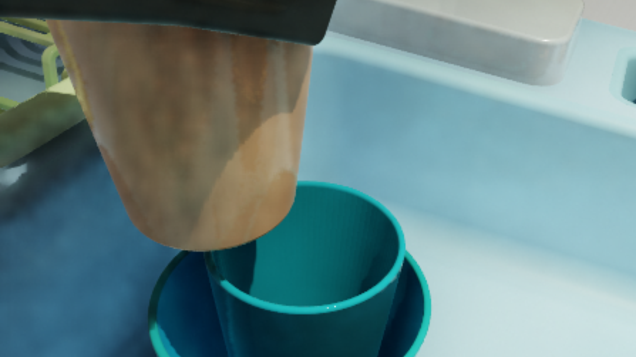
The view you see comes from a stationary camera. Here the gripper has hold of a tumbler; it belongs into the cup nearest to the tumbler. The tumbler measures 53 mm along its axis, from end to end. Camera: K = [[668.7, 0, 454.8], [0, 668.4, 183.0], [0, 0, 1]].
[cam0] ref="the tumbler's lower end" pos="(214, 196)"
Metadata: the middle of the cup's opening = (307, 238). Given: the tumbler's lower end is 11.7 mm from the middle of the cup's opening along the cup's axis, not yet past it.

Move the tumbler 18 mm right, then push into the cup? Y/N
No. Swing the tumbler's top 4° away from the camera, pivoting on its bottom. Then make that move, and slide it straight in.
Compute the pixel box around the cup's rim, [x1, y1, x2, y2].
[211, 183, 398, 305]
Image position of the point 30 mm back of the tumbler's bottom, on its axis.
(196, 58)
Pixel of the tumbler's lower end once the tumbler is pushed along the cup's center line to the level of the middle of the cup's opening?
(217, 242)
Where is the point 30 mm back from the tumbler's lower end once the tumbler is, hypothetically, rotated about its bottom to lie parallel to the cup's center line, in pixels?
(202, 52)
